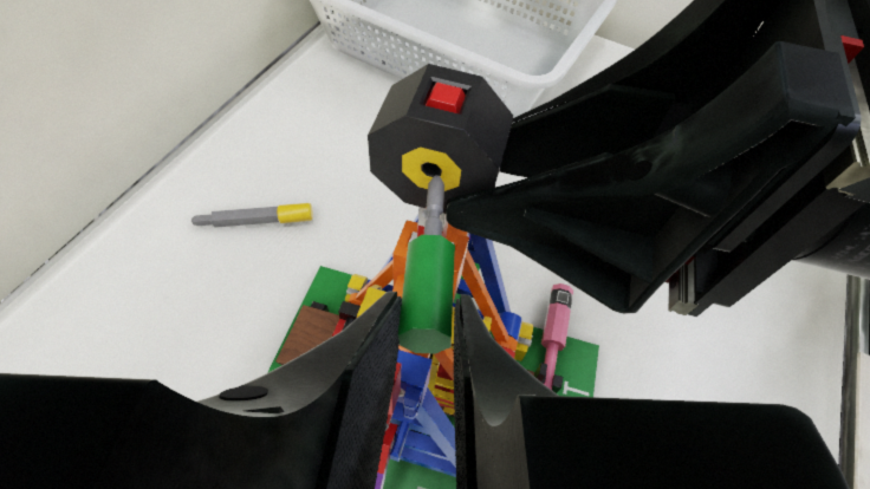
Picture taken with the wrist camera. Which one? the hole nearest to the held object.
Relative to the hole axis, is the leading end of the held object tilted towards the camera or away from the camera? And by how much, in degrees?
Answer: 8° away
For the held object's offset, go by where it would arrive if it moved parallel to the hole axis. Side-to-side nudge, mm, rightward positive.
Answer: -3 mm
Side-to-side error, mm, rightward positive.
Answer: 3 mm
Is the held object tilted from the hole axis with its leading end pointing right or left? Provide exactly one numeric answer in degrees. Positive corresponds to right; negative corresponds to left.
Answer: -10
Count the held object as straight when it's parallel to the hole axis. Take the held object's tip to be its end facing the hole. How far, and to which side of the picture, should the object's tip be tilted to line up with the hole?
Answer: 10° to the right
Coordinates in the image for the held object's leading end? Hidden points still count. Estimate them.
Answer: [437, 177]
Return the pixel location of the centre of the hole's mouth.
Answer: [431, 170]
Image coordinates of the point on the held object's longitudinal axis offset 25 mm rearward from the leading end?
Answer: [433, 229]
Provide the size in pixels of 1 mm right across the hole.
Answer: 2.7
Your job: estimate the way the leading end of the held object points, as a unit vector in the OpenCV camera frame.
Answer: [0.04, -0.78, 0.62]
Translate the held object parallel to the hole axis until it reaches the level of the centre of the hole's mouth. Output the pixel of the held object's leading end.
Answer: [437, 175]
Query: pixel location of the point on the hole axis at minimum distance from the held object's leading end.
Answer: [430, 173]
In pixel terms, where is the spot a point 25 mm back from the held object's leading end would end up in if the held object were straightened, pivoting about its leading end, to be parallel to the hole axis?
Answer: [418, 232]
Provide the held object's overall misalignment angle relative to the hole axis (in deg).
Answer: 13
